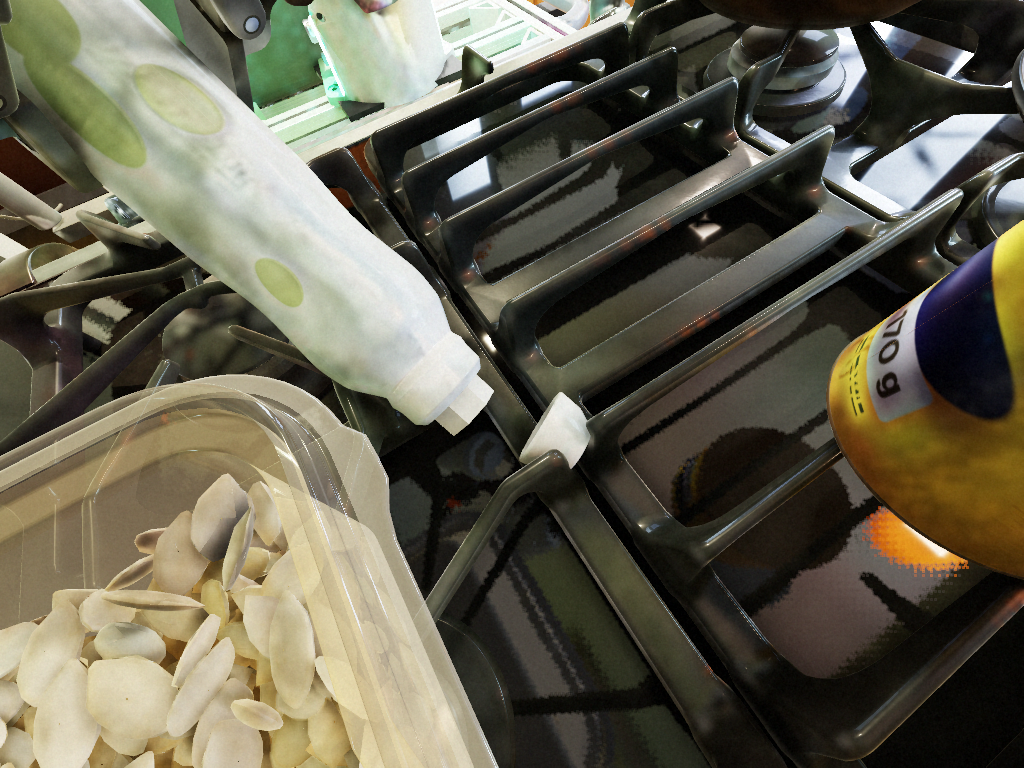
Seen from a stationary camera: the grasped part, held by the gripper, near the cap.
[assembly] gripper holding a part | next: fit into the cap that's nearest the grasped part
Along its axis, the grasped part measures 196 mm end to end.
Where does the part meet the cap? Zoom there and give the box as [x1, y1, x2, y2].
[310, 250, 600, 540]
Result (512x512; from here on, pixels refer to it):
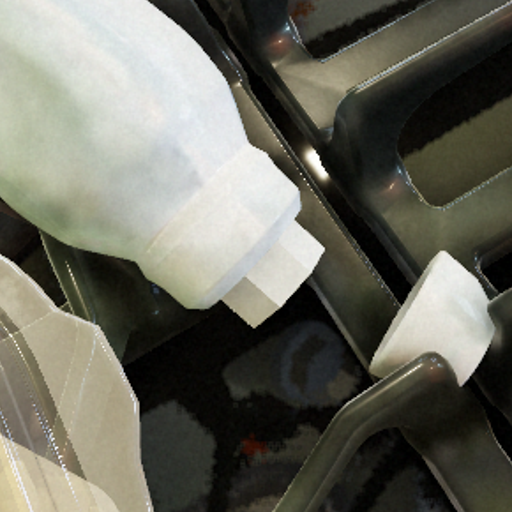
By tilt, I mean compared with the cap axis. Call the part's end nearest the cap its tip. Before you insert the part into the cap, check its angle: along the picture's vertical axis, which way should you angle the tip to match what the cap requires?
Up
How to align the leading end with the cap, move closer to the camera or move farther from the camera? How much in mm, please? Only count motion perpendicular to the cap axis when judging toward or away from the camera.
Can't tell exactly from this view: somewhere between 11.0 mm closer and 13.0 mm farther. I'd look again from closer, or from another side.
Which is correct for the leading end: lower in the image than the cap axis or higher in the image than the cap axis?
lower
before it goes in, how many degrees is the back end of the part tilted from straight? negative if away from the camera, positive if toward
+16°
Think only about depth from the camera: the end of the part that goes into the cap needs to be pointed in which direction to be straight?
Toward the camera
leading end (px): (286, 286)
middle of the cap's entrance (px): (404, 309)
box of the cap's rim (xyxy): [372, 257, 435, 362]
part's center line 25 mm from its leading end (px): (207, 214)
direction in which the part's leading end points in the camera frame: [0.71, 0.68, 0.19]
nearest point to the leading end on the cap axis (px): (305, 249)
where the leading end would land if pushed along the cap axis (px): (380, 344)
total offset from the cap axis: 12.0 mm
